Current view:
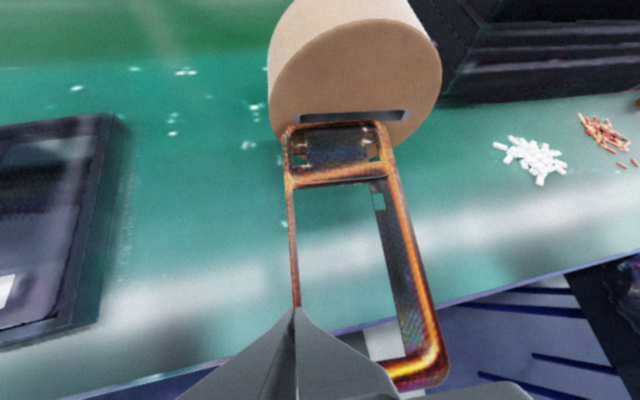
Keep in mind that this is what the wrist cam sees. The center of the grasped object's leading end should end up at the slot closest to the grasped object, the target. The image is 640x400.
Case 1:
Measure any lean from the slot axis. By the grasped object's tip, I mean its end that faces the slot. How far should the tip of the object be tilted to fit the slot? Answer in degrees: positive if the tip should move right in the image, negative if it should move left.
-2°
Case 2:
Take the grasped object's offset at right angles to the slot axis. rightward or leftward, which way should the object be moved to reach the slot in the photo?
rightward
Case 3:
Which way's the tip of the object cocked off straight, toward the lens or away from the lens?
Toward
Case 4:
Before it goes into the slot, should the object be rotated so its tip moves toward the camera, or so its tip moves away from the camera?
It should be rotated so its tip moves away from the camera.
